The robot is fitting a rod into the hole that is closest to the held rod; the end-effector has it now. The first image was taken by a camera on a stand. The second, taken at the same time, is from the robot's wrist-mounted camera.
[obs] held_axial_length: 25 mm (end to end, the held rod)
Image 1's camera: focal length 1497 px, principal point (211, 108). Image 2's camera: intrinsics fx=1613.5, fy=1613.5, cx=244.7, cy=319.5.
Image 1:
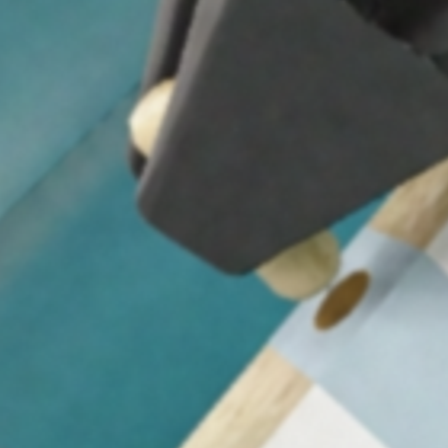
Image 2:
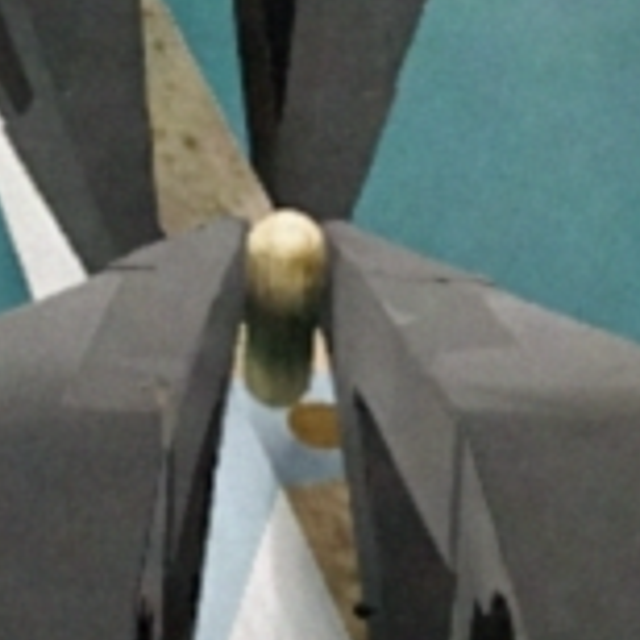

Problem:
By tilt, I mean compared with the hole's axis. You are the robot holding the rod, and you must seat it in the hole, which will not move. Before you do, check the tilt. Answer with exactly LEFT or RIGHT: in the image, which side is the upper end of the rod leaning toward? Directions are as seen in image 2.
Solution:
LEFT
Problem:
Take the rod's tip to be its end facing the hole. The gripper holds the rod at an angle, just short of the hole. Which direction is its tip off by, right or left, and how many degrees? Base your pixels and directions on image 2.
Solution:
Right, 7 degrees
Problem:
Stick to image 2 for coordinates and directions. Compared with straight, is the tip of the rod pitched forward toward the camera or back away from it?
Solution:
The tip is pitched back away from the camera.
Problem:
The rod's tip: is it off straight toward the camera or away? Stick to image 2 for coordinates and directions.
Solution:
Away, by 10°.
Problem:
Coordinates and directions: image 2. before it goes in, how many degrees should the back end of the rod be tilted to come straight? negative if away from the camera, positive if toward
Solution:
-10°
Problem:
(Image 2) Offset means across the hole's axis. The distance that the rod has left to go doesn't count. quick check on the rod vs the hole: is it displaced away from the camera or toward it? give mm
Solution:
toward the camera, 3.2 mm
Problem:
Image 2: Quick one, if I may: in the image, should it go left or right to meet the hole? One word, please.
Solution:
right
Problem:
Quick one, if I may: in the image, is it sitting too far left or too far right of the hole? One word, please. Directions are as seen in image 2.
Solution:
left
